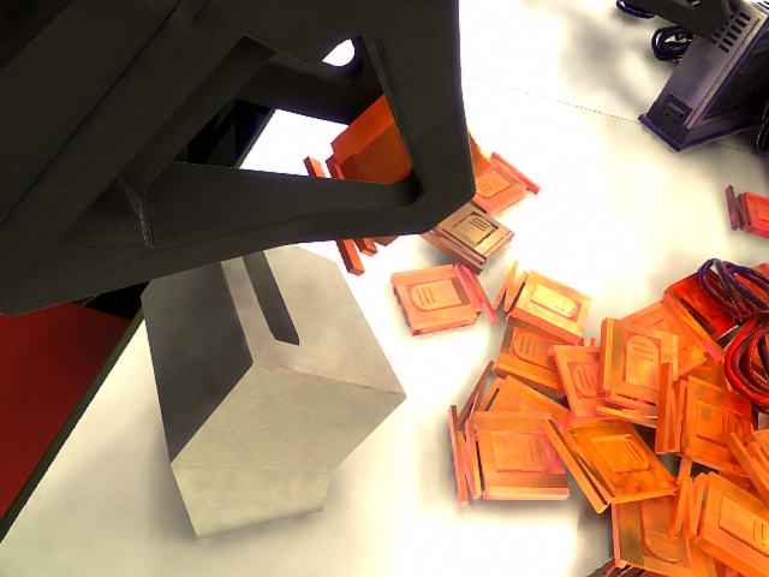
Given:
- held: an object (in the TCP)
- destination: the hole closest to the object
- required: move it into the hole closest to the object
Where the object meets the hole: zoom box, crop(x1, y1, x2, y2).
crop(140, 110, 460, 430)
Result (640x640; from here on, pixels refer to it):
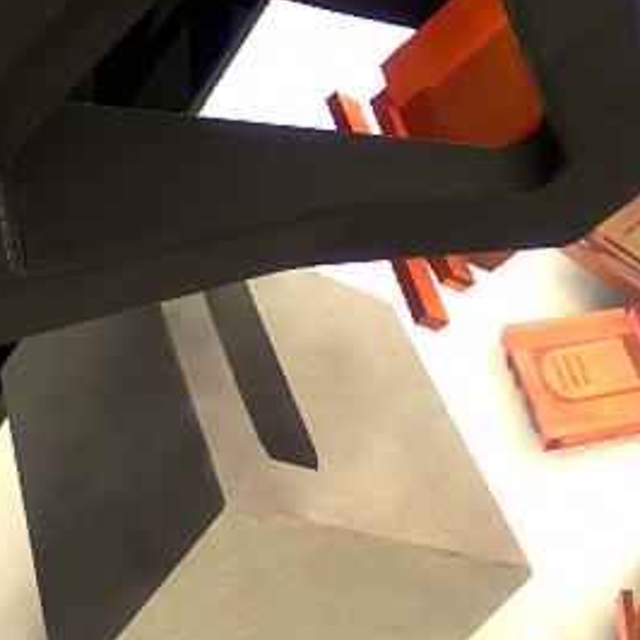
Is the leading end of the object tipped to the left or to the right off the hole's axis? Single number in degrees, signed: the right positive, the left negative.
-10
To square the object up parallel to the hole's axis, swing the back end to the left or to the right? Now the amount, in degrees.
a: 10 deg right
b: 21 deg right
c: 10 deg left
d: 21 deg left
c
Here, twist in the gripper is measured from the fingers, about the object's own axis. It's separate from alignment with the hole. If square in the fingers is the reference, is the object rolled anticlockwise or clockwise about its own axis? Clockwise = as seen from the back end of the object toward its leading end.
anticlockwise
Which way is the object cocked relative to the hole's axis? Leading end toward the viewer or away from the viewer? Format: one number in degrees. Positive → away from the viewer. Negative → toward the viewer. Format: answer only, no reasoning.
+6
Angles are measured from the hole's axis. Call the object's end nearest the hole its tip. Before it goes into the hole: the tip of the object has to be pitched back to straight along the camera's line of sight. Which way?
Toward the lens
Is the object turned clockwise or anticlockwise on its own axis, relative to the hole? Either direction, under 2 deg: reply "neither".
anticlockwise
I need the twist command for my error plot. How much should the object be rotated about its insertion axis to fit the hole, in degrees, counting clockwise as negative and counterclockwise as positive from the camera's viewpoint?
-8°
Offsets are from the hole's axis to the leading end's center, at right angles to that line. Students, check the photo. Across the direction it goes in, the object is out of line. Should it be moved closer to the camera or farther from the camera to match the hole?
Closer
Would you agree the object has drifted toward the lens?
No
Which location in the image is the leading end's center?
(378, 210)
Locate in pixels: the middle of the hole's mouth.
(251, 354)
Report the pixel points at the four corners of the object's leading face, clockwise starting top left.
(324, 99), (348, 112), (437, 332), (413, 323)
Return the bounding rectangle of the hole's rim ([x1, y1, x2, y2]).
[194, 256, 318, 467]
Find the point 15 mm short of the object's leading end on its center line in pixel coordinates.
(477, 127)
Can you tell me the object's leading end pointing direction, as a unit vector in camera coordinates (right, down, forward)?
[-0.74, 0.54, 0.40]
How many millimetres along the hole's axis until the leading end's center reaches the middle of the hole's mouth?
23 mm
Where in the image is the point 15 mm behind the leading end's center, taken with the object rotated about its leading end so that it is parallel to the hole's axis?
(461, 106)
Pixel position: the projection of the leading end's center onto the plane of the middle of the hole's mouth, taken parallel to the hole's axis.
(261, 357)
